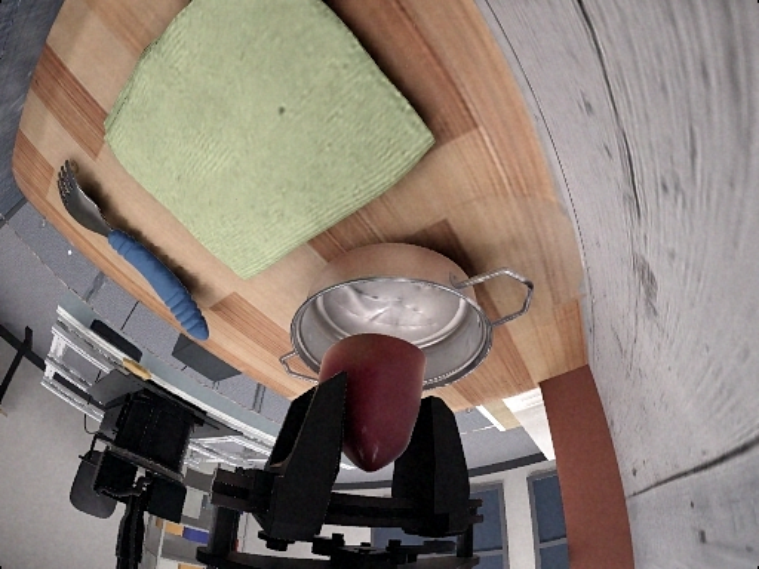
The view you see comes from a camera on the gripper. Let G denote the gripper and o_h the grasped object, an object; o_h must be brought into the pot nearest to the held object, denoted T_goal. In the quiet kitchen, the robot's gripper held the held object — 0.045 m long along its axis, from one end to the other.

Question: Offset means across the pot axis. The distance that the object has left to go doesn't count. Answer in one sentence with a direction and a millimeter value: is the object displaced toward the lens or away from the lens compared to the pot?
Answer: It is displaced 20.3 mm toward the lens.

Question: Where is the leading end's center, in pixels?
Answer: [373, 362]

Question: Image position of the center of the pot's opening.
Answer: [390, 351]

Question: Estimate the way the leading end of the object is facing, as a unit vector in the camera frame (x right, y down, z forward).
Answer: [0.01, -0.71, 0.70]

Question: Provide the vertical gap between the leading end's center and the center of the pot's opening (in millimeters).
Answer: 18.6

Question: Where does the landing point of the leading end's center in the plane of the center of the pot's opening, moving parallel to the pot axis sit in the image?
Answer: [375, 325]

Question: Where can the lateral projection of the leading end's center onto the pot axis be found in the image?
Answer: [389, 385]
